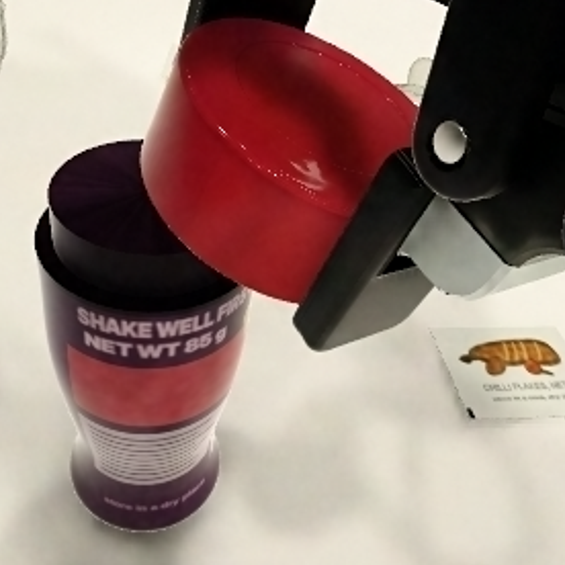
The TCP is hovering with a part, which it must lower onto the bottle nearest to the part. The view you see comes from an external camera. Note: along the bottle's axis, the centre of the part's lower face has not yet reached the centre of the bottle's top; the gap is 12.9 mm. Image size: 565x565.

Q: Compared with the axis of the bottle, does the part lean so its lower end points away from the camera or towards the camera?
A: away
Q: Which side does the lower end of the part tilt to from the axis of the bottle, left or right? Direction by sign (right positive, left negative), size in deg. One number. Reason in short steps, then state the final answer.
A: Lower end at (272,197)
20 mm back along its center line: (327,107)
If it were straight, that would be at (291,93)
The difference has a component of 37.1 px right
At about 6.26 px/mm, that's 37.1 / 6.26 = 5.9 mm
Its upper end leans asin(5.9 / 20) = 17° that way, so its lower end points left
Final answer: -17
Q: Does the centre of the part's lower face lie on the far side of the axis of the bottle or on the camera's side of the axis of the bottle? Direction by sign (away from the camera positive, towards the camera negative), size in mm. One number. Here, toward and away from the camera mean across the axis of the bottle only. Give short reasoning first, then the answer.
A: Lower end at (272,197), bottle at (150,190)
Gap along the axis ≈ 12.9 mm
Pushed straight on, it lands at (263,251)
Its miss has a component of 50.1 px towards the camera
Scale that way ≈ 2.98 px/mm
Offset = 50.1 / 2.98 = 16.8 mm
Final answer: -16.8
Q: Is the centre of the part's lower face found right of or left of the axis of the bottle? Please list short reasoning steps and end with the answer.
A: Lower end at (272,197), bottle at (150,190)
Gap along the axis ≈ 12.9 mm
Pushed straight on, it lands at (263,251)
Its miss has a component of 117.2 px right
Scale that way ≈ 4.95 px/mm
Offset = 117.2 / 4.95 = 23.7 mm
Final answer: right
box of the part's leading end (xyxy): [139, 106, 391, 308]
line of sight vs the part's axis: 55°
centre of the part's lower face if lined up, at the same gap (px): (151,136)
